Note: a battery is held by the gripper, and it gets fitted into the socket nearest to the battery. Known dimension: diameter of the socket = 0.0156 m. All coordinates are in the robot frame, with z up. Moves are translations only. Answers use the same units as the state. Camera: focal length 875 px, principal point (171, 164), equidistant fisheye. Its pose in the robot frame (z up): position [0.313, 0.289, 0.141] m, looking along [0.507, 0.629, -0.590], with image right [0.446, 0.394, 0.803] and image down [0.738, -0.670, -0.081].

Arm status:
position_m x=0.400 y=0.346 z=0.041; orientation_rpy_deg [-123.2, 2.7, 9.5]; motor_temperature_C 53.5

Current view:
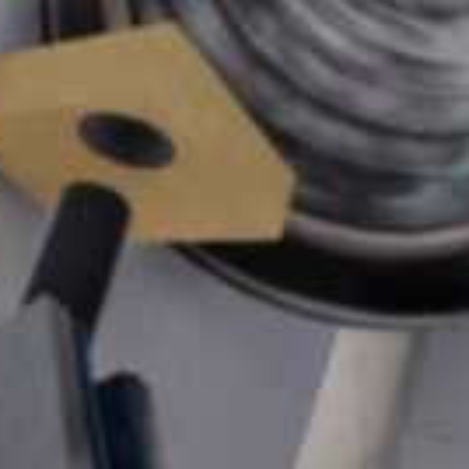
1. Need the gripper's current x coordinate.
0.400 m
